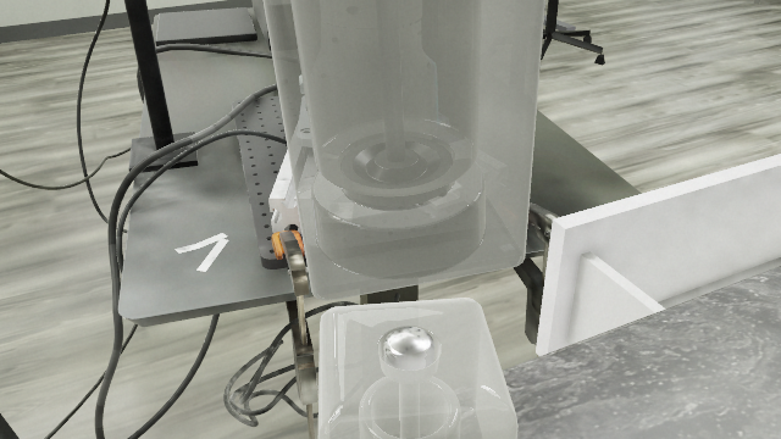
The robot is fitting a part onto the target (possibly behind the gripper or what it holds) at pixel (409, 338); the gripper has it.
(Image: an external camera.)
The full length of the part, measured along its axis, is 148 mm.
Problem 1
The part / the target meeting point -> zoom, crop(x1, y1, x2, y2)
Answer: crop(220, 59, 600, 439)
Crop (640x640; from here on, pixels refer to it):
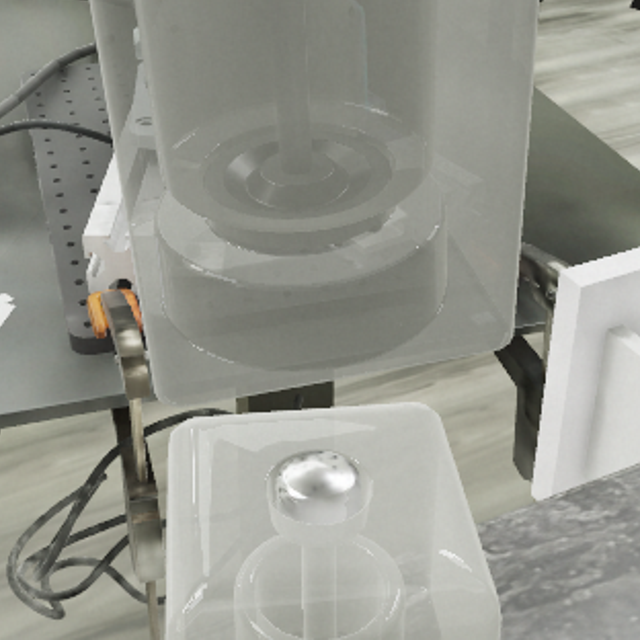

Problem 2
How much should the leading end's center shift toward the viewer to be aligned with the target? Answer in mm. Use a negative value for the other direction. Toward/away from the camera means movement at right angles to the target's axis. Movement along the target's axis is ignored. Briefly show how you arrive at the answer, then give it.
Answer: Leading end at (303, 278), target at (318, 470)
Gap along the axis ≈ 28.2 mm
Pushed straight on, it lands at (305, 431)
Its miss has a component of 39.4 px away from the viewer
Scale that way ≈ 4.32 px/mm
Offset = 39.4 / 4.32 = 9.1 mm
=> +9.1

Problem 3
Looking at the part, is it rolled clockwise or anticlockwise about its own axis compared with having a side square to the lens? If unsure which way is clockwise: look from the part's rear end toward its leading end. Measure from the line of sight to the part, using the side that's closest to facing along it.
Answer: anticlockwise

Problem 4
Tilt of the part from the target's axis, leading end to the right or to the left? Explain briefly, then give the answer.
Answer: Leading end at (303, 278)
30 mm back along its center line: (292, 87)
If it were straight, that would be at (300, 81)
The difference has a component of 8.1 px to the left
At about 7.79 px/mm, that's 8.1 / 7.79 = 1.0 mm
Its rear end leans asin(1.0 / 30) = 2° that way, so its leading end points to the right
=> right

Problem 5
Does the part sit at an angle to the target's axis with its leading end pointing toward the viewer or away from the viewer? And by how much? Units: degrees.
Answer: away, 3 deg

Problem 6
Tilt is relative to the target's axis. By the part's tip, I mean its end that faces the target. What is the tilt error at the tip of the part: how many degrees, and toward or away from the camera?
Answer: 3° away from the camera

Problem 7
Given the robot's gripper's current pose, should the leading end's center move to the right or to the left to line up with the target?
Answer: right

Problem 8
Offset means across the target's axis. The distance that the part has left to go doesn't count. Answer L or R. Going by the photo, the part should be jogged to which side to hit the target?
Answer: R
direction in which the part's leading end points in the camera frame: [0.06, 0.82, 0.57]
